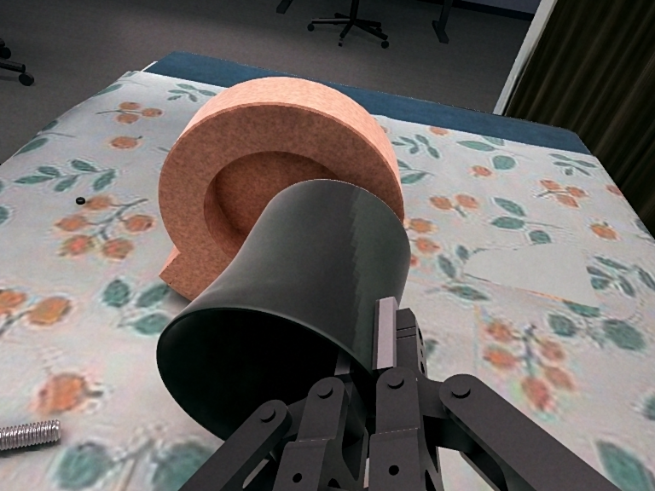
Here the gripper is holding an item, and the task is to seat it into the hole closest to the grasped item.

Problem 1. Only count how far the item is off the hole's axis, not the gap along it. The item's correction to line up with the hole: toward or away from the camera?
Toward
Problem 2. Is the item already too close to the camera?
No
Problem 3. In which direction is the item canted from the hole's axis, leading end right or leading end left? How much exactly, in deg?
12 degrees right
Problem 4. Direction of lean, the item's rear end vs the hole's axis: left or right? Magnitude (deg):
12 degrees left
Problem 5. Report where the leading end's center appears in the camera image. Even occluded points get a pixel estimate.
(333, 247)
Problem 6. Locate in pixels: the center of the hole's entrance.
(280, 221)
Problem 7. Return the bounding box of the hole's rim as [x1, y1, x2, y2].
[203, 151, 358, 277]
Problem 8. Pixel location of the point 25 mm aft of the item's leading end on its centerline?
(320, 276)
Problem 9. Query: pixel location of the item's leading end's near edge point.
(346, 181)
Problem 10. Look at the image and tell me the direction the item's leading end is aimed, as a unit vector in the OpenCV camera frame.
[0.26, -0.57, 0.78]
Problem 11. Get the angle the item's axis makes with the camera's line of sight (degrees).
39
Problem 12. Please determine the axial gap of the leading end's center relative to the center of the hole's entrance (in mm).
13.9
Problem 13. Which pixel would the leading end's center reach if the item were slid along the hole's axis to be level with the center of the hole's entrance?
(334, 231)
